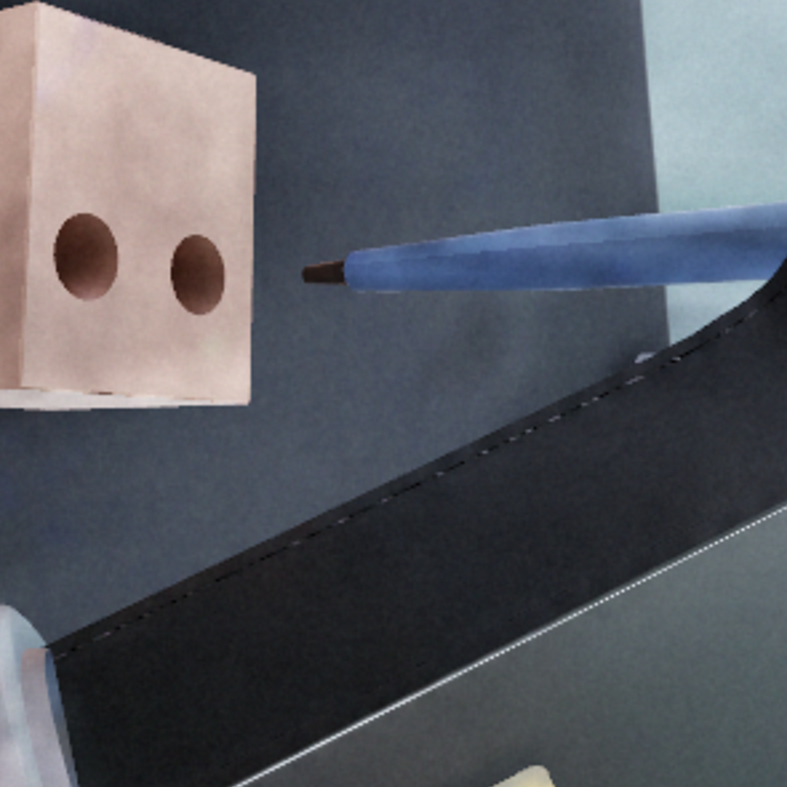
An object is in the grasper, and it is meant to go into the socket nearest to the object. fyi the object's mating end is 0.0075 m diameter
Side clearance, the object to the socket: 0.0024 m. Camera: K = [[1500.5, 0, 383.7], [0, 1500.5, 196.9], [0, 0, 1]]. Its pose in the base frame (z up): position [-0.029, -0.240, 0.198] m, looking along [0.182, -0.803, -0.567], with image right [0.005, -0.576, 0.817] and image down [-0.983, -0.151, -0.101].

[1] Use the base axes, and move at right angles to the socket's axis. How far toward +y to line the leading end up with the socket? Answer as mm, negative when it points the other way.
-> 3
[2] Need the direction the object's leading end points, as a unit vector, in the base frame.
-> [0.02, -0.01, -1.00]
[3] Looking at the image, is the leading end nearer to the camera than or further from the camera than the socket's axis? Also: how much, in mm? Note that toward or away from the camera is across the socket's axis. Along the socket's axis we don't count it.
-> further, 2 mm
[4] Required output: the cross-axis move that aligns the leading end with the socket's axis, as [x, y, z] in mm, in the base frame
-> [1.1, 2.6, 0.0]
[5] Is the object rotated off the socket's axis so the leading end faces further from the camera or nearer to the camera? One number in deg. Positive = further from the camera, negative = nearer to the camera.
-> 1
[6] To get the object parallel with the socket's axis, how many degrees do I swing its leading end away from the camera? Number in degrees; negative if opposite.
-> -1
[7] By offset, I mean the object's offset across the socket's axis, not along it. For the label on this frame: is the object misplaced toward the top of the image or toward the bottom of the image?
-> Bottom
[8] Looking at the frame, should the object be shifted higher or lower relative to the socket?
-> Higher
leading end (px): [307, 275]
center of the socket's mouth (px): [198, 274]
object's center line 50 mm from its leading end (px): [617, 252]
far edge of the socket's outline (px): [225, 272]
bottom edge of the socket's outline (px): [202, 315]
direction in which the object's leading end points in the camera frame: [-0.81, 0.09, 0.58]
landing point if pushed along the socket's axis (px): [209, 284]
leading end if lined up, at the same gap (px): [296, 265]
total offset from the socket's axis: 3 mm
